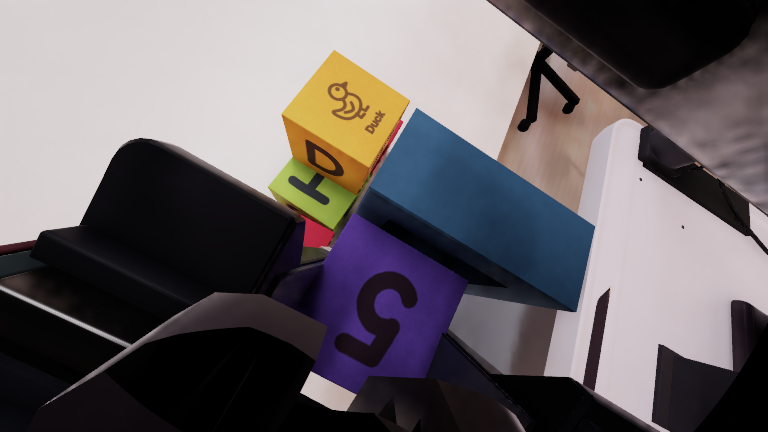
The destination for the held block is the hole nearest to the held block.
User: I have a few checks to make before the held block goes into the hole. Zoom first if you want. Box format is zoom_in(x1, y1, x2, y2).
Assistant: zoom_in(290, 92, 630, 432)
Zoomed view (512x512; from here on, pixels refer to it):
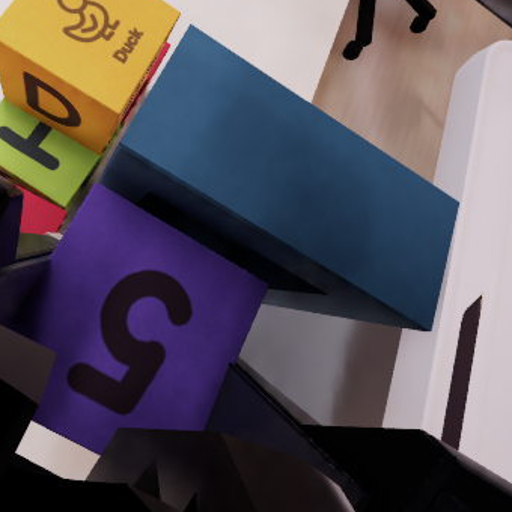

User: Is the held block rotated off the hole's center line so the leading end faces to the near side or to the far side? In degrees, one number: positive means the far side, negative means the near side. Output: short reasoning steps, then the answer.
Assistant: Leading end at [159, 236]
50 mm back along its center line: [74, 395]
If it were straight, that would be at [75, 401]
The difference has a component of 3.7 px to the far side
At about 1.01 px/mm, that's 3.7 / 1.01 = 3.7 mm
Its back end leans asin(3.7 / 50) = 4° that way, so its leading end points to the near side
Final answer: -4

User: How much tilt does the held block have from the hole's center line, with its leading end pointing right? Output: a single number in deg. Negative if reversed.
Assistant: 1

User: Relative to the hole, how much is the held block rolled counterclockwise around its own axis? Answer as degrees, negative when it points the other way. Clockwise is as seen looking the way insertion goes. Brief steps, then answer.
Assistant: Across its leading end, its midline runs from [89, 194] to [226, 275]
Matched to the hole, that would run from [89, 194] to [226, 275]
So it's rolled about 0°
Final answer: 0
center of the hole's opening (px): [200, 249]
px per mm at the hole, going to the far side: 0.8
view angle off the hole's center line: 77°
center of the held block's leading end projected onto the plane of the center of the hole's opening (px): [162, 229]
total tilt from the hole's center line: 4°
